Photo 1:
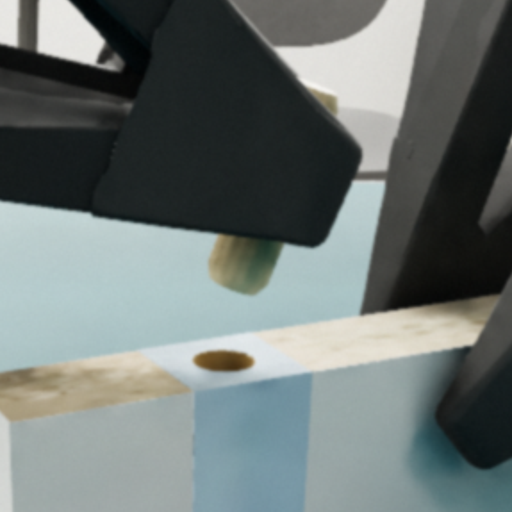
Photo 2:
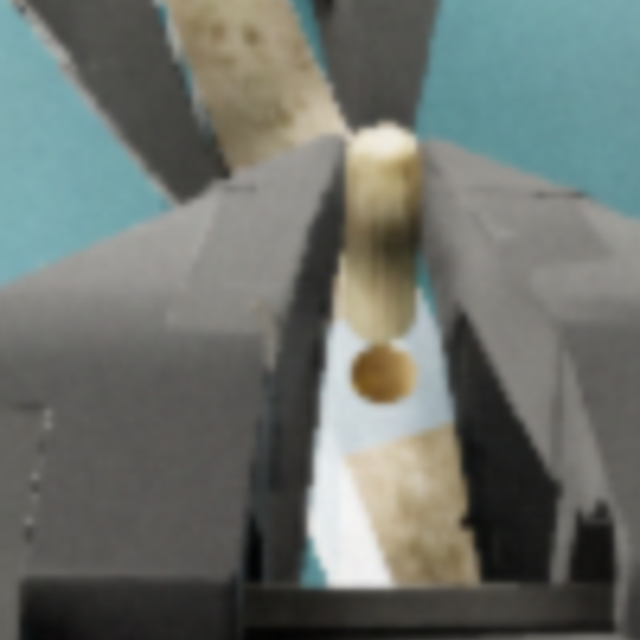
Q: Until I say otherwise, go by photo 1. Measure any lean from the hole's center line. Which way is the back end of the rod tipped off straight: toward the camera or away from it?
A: The back end is tipped away from the camera.
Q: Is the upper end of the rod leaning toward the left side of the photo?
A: No
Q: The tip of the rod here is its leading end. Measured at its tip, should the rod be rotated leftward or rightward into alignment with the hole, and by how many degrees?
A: Rightward, 18°
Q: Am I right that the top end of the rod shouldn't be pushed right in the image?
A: Yes
